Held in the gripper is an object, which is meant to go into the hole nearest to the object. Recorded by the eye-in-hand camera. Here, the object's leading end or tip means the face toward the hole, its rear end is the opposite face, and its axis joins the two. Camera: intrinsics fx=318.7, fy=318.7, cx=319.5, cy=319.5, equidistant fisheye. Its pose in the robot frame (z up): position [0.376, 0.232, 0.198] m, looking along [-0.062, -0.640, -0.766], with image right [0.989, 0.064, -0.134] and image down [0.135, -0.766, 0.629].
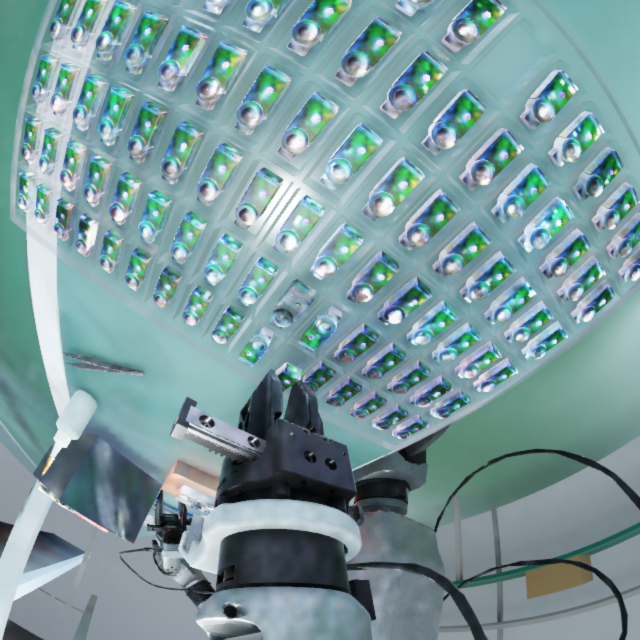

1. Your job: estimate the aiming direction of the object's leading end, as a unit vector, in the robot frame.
[0.01, 0.12, -0.99]

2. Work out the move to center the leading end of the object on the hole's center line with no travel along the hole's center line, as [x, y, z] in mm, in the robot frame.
[1.1, 4.0, 0.0]

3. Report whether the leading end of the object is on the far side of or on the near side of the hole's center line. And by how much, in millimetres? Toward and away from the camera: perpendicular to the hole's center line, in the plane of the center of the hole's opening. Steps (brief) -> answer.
Leading end at [282, 375], hole at [285, 366]
Gap along the axis ≈ 5.0 mm
Pushed straight in, it lands at [284, 370]
Its miss has a component of 3.9 px to the far side
Scale that way ≈ 0.94 px/mm
Offset = 3.9 / 0.94 = 4.1 mm
=> 4.1 mm to the far side

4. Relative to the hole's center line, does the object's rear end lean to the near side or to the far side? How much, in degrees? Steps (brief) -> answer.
If it were straight, the object would be seen about 51° from end-on
It's seen about 58° from end-on
Its rear end leans 58 - 51 = 7° to the far side, so its leading end points to the near side
=> 7 degrees to the far side

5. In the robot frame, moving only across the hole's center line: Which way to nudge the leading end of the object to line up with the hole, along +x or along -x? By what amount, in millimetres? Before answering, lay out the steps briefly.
Move right ≈ 0.3 mm, along [0.98, -0.19, 0.00]
Move to the far side ≈ -4.1 mm, along [-0.19, -0.98, 0.00]
x: 0.3 × 0.98 + -4.1 × -0.19 = 1.1 mm
=> 1.1 mm +x
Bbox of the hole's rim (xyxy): [258, 342, 315, 387]
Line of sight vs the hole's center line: 50 degrees
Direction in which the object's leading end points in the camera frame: [0.15, -0.71, 0.68]
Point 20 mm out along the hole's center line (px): [279, 389]
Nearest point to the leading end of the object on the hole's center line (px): [284, 372]
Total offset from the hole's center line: 4.1 mm
